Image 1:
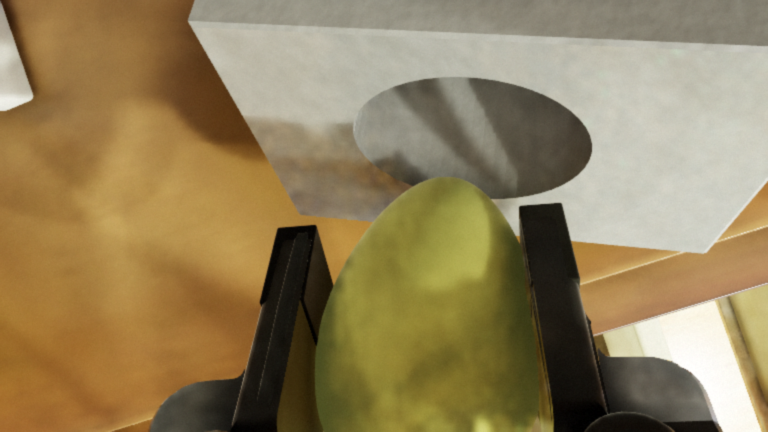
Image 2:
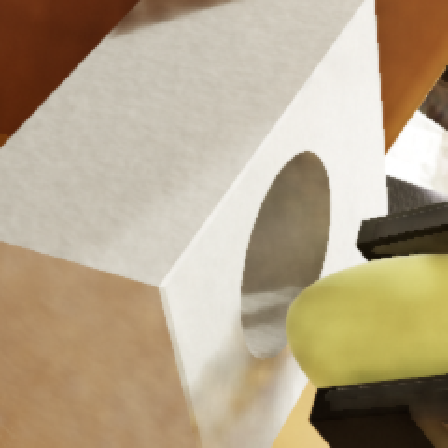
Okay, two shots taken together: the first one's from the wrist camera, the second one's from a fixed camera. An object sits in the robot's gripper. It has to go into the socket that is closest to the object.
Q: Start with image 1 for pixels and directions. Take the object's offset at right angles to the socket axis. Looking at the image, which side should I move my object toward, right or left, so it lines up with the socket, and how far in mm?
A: Right, 2.3 mm

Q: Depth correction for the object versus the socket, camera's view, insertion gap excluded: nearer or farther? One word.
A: nearer

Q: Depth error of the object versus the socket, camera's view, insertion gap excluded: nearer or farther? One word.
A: farther
